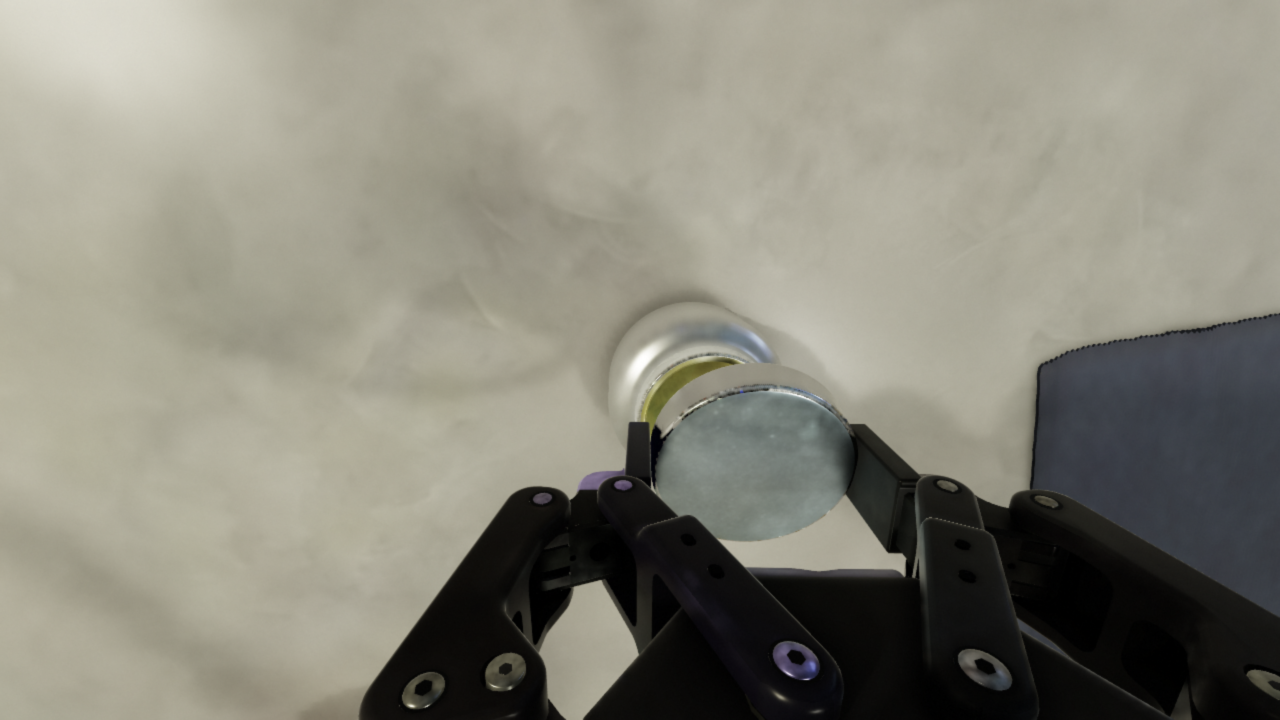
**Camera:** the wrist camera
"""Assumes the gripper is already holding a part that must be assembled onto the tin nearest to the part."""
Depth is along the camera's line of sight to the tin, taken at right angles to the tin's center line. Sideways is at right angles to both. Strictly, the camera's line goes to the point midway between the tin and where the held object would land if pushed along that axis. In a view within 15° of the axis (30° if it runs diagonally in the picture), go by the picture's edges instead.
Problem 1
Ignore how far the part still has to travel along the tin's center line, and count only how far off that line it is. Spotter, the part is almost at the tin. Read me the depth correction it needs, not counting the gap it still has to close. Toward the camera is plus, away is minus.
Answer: -3.9 mm
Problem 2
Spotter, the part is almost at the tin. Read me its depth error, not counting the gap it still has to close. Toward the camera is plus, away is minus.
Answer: +3.9 mm
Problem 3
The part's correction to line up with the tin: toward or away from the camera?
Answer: Away
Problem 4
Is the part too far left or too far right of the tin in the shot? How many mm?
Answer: Right, 7.8 mm
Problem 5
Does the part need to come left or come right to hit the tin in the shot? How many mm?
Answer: Left, 7.8 mm
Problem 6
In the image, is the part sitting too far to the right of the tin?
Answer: Yes
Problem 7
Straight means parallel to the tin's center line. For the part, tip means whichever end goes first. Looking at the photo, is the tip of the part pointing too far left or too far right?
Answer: It's pointing too far right.
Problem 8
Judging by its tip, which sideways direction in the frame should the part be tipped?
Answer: Left
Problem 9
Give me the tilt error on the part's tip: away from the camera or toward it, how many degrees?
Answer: Toward the camera, 10°
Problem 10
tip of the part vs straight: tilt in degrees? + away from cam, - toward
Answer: -10°
